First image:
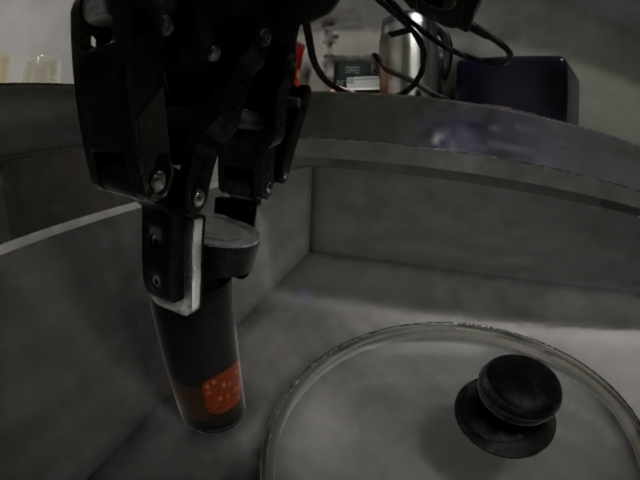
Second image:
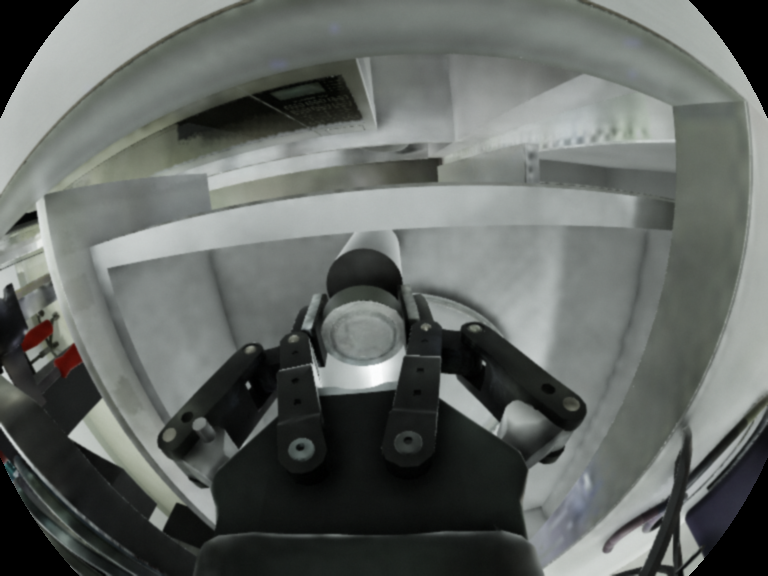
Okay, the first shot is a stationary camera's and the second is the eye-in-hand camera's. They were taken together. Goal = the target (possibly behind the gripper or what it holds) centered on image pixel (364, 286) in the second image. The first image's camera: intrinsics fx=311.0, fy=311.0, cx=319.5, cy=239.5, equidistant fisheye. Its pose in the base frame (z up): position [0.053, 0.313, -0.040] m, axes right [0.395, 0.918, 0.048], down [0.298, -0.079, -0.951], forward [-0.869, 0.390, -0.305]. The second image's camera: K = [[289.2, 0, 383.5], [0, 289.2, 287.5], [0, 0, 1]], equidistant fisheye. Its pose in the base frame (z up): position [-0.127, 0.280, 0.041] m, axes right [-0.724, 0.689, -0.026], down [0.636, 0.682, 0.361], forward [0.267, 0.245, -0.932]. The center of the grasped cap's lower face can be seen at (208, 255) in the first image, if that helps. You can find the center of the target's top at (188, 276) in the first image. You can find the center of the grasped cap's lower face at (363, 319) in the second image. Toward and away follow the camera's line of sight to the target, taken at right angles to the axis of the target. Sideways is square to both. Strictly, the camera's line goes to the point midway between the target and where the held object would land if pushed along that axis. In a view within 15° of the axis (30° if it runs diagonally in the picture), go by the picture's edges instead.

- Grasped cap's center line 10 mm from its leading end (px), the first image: (212, 232)
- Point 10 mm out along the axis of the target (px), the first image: (186, 255)
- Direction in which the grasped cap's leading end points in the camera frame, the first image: [-0.27, 0.92, 0.27]
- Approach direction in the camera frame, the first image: [-0.05, 0.95, 0.30]
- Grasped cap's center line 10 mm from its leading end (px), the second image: (363, 333)
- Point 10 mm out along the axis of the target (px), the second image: (362, 293)
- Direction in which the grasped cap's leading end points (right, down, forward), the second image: [-0.08, -0.54, 0.84]
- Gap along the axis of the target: 12.7 mm
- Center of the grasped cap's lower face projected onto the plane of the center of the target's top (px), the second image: (365, 308)
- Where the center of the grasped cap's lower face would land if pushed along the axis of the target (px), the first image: (210, 282)
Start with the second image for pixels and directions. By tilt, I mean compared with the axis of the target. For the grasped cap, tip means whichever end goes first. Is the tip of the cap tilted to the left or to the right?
The tip is tilted to the left.
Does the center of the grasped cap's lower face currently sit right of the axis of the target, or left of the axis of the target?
Right
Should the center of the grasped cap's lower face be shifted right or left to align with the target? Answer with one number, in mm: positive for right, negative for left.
-3.1
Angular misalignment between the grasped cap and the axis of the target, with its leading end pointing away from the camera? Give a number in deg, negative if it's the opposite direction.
-10.1
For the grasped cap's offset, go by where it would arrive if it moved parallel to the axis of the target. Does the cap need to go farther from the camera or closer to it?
Closer to the camera, by 12.7 mm.
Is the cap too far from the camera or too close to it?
Too far from the camera, by 12.7 mm.
